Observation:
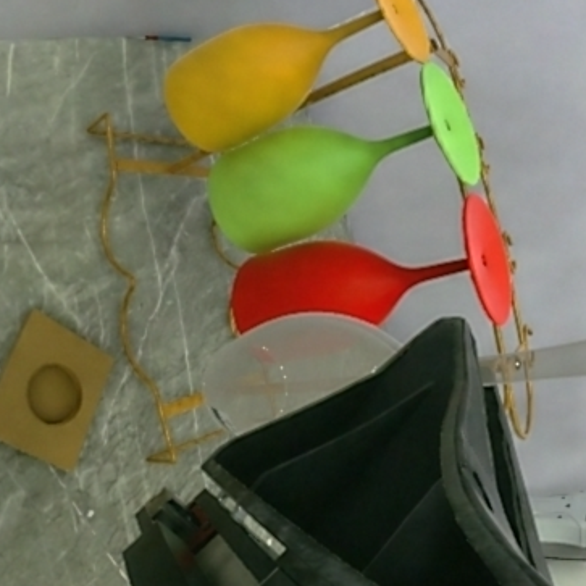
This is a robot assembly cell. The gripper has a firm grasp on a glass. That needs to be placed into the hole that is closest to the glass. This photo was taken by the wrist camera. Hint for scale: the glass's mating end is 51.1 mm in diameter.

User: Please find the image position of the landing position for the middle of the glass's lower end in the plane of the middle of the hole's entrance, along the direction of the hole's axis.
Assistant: (70, 393)

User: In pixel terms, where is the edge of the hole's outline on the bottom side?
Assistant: (56, 425)

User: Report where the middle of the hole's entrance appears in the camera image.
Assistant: (55, 394)

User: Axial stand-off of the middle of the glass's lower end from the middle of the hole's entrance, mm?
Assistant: Unclear at this size: roughly 206 to 250 mm. A closer look would help.

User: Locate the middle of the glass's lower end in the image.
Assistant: (245, 388)

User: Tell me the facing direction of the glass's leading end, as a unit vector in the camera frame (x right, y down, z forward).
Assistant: [-0.56, 0.22, 0.80]

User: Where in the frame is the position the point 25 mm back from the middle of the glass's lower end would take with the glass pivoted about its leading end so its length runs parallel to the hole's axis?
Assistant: (283, 385)

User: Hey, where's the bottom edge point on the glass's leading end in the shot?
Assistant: (249, 435)

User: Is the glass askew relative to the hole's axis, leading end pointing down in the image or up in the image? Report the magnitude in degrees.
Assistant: 0°

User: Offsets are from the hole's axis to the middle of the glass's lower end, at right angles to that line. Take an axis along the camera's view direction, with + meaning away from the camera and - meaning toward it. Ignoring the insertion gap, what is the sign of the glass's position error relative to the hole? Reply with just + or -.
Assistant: +

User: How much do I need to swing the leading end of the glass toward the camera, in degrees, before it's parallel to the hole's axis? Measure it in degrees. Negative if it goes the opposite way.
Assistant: +18

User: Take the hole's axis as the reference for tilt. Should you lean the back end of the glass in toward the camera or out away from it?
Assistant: away
